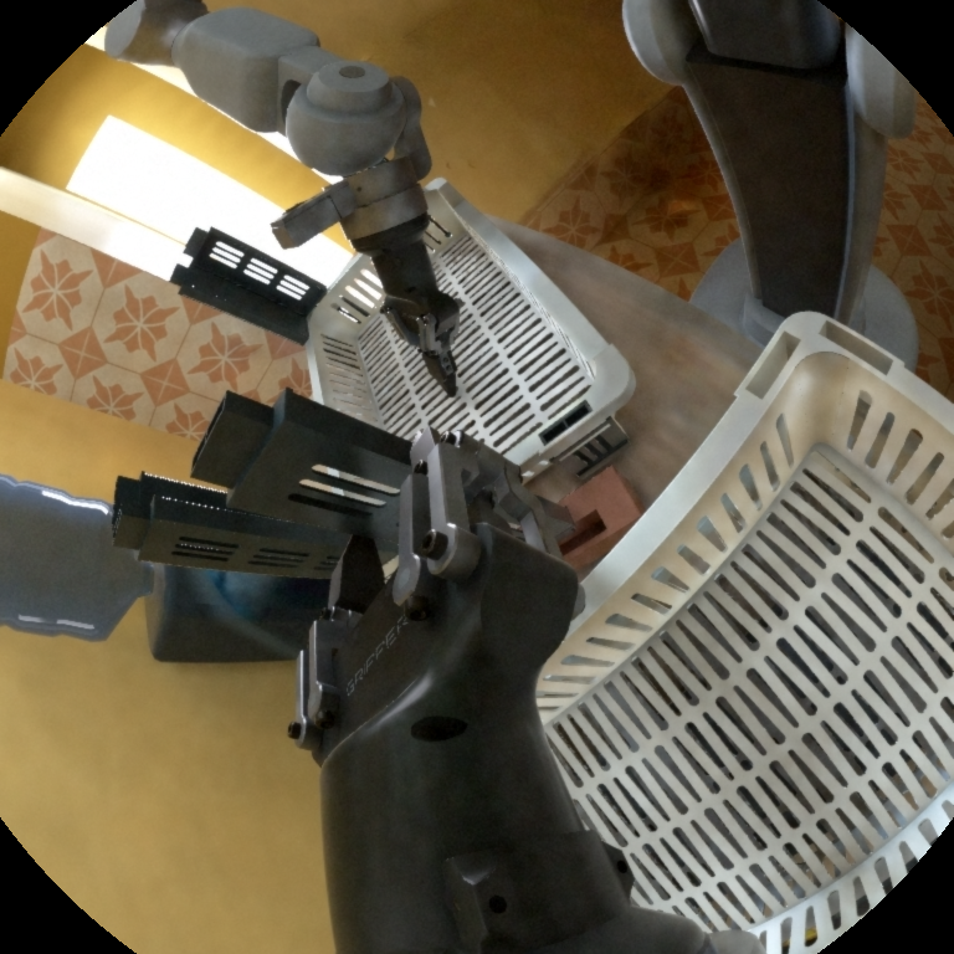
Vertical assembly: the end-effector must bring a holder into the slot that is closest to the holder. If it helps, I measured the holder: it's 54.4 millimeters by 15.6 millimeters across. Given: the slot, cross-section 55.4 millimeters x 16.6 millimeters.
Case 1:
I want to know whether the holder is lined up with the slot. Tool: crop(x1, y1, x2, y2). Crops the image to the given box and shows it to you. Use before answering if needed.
crop(350, 390, 700, 740)
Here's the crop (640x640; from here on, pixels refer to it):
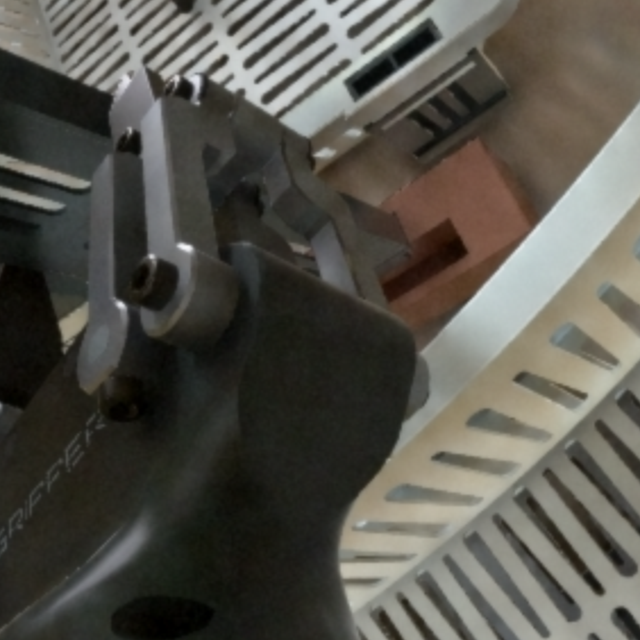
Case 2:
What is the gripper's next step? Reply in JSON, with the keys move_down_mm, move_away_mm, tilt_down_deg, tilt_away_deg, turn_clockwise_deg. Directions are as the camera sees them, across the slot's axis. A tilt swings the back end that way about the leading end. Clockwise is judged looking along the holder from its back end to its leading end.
{"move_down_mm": -2.7, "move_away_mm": -11.9, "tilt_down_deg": 2, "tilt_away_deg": -5, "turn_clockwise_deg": -2}
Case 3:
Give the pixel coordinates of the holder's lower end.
(368, 272)
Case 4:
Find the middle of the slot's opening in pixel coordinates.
(400, 272)
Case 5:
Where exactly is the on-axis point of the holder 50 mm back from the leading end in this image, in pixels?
(297, 253)
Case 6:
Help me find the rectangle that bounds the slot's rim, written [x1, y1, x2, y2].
[336, 217, 469, 325]
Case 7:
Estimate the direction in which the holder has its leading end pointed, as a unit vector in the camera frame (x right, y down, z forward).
[0.63, 0.25, 0.73]
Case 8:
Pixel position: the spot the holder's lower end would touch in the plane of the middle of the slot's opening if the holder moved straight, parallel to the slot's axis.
(372, 273)
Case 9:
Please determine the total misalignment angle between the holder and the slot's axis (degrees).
5.1 deg
